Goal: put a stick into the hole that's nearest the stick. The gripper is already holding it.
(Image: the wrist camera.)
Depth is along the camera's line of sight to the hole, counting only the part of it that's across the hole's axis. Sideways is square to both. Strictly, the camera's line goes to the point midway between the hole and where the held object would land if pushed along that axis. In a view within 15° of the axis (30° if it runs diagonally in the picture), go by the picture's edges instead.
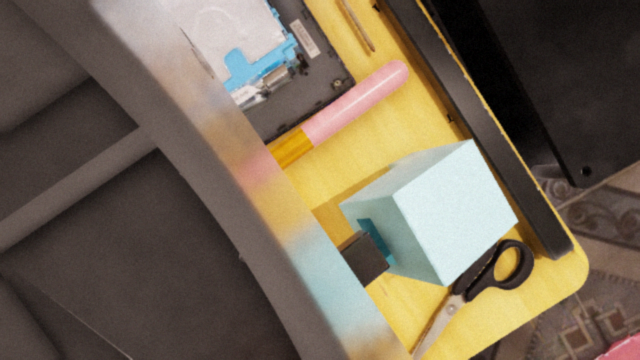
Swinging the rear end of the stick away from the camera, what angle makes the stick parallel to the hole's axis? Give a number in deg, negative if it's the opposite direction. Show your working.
If it were straight, the stick would be seen about 68° from end-on
It's seen about 78° from end-on
Its rear end leans 78 - 68 = 10° away from the camera, so its leading end points towards the camera
Answer: -10

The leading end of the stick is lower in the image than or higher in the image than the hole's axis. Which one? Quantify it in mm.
Lower, 1.9 mm

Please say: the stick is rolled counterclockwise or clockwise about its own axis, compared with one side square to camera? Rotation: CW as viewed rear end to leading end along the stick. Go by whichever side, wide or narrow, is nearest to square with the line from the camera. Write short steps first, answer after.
Across its leading end, its midline runs from (364,229) to (387,264)
Square to the camera, that would run from (362,230) to (389,264)
So it's rolled about 20° clockwise
Answer: Clockwise

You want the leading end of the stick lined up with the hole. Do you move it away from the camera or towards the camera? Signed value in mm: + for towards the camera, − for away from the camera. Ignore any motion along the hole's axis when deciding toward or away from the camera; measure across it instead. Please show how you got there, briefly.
Leading end at (375,247), hole at (376,241)
Gap along the axis ≈ 3.8 mm
Pushed straight in, it lands at (382,242)
Its miss has a component of 4.1 px towards the camera
Scale that way ≈ 0.9 px/mm
Offset = 4.1 / 0.9 = 4.6 mm
Answer: -4.6

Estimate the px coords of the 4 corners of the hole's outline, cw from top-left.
(355,219), (370,218), (397,265), (381,262)

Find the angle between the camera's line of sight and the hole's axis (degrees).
67°

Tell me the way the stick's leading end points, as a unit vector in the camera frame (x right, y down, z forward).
[0.81, -0.56, 0.18]

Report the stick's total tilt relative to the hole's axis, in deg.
11°
